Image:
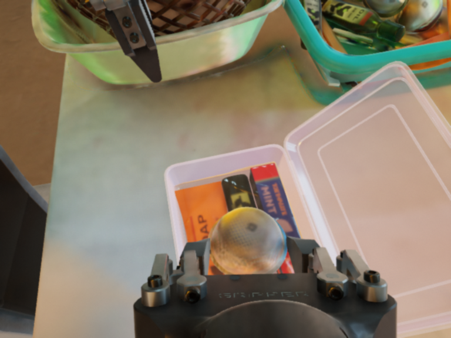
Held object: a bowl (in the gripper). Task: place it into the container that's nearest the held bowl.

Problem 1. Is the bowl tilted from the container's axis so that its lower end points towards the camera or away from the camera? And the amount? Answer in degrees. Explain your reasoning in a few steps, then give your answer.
If it were straight, the bowl would be seen about 16° from end-on
It's seen about 30° from end-on
Its upper end leans 30 - 16 = 14° away from the camera, so its lower end points towards the camera
So: 14 degrees towards

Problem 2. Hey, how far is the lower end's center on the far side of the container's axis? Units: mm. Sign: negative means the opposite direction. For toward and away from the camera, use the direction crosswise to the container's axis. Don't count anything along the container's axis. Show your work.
Lower end at (247, 242), container at (246, 240)
Gap along the axis ≈ 11.0 mm
Pushed straight in, it lands at (246, 246)
Its miss has a component of 5.8 px towards the camera
Scale that way ≈ 1.3 px/mm
Offset = 5.8 / 1.3 = 4.5 mm
So: -4.5

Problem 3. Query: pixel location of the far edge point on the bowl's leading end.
(251, 209)

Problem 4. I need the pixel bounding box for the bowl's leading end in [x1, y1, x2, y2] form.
[207, 209, 287, 281]

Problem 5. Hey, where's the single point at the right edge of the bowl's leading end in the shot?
(287, 247)

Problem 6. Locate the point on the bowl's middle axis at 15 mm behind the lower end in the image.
(247, 231)

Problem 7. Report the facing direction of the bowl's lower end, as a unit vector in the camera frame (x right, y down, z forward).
[0.02, 0.68, 0.74]

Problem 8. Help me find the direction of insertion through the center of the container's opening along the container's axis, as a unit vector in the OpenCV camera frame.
[0.02, 0.49, 0.87]

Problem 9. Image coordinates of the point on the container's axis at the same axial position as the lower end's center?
(247, 236)

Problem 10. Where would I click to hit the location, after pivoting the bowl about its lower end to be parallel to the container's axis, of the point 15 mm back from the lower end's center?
(248, 236)

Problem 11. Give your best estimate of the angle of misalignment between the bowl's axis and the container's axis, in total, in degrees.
13

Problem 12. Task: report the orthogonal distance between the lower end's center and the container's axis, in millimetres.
4.4
